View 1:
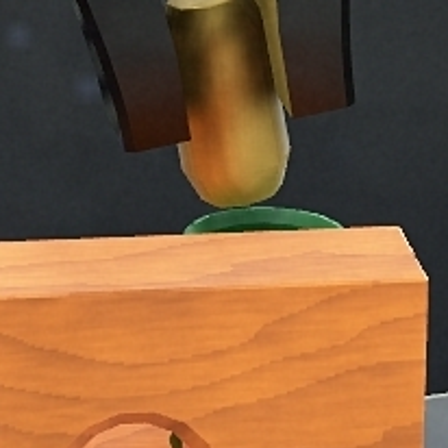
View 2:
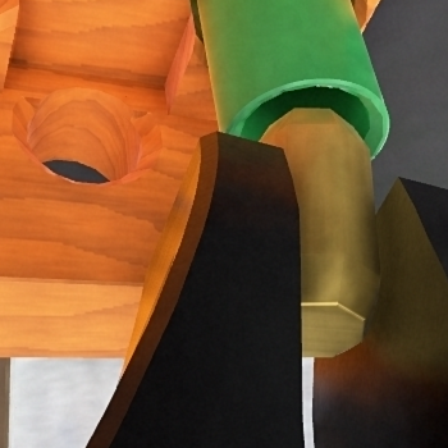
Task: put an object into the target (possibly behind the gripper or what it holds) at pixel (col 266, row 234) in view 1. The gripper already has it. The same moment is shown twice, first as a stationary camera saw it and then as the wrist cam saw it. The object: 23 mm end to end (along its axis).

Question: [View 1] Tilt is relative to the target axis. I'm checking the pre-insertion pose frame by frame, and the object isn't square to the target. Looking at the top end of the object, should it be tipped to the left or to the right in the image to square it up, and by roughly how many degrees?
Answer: To the right, about 11°
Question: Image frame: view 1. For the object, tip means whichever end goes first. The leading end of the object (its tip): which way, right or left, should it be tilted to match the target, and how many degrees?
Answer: Left, 11°
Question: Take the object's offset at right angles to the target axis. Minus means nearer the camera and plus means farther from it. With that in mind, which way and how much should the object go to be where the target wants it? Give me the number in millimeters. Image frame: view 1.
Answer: -3.8 mm
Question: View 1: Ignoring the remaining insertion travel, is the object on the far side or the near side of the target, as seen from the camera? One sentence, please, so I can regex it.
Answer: It is on the far side.
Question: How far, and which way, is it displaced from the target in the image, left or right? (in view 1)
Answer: 2.6 mm left
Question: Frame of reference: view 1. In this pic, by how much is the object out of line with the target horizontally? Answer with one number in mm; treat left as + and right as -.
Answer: +2.6 mm
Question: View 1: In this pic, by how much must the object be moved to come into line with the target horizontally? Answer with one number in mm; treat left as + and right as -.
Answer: -2.6 mm
